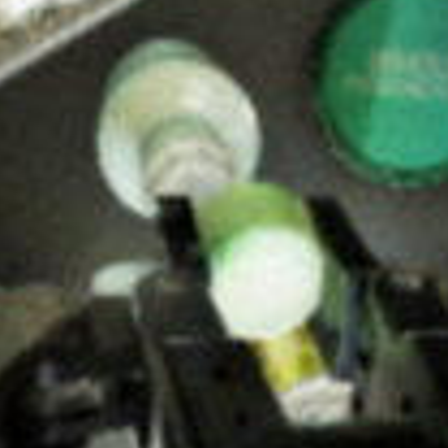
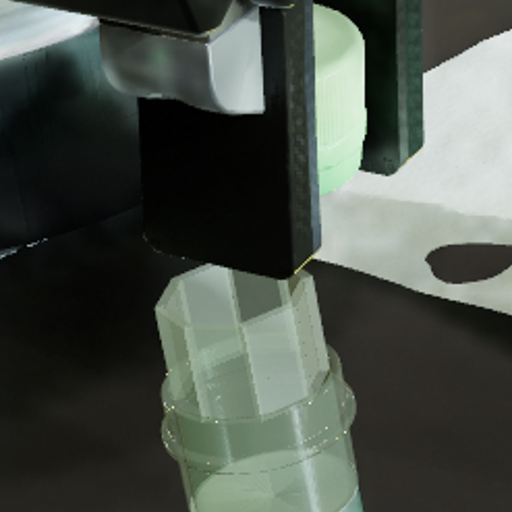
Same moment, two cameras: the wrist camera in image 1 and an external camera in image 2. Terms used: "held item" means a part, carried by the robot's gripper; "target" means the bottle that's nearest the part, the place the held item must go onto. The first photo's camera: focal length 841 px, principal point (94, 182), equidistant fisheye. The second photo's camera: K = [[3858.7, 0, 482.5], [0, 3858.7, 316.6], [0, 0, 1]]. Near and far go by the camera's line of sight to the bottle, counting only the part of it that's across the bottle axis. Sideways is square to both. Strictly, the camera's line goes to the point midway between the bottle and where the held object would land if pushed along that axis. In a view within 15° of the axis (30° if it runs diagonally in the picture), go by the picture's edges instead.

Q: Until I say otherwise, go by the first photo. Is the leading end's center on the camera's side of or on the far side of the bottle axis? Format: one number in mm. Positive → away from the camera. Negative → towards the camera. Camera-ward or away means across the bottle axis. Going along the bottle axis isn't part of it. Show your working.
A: The first photo: leading end at (246, 239), bottle at (197, 204)
The second photo: leading end at (264, 158), bottle at (233, 291)
Let g be the gap along the axis, d the offset away from the first photo's camera, and s the offset to the right in the first photo
s ≈ 7.1 mm
In the first photo it looks 9.4 mm out along the axis: 0.28 g + 0.96 d - 0.07 s = 9.4
In the second photo it looks 16.2 mm out along the axis: 0.89 g - 0.09 d + 0.45 s = 16.2
Solving: g = 15.2 mm, d = 5.9 mm
Answer: 5.9
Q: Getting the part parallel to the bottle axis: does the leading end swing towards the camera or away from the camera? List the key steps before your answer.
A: If it were straight, the part would be seen about 19° from end-on
It's seen about 30° from end-on
Its tail end leans 30 - 19 = 11° away from the camera, so its leading end points towards the camera
Answer: away
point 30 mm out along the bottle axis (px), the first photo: (209, 248)
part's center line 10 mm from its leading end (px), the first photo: (255, 263)
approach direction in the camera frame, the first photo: [0.04, -0.24, 0.97]
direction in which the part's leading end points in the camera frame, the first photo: [-0.01, -0.41, 0.91]
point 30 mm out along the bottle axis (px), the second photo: (192, 84)
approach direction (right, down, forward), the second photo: [0.14, 0.87, 0.47]
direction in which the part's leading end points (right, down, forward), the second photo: [-0.04, 0.86, 0.50]
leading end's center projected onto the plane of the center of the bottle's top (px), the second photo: (284, 261)
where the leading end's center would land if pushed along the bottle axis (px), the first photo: (236, 217)
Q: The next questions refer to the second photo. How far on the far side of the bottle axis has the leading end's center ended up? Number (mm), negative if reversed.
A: 5.8
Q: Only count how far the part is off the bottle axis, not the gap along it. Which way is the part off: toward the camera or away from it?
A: Away from the camera, 5.8 mm.
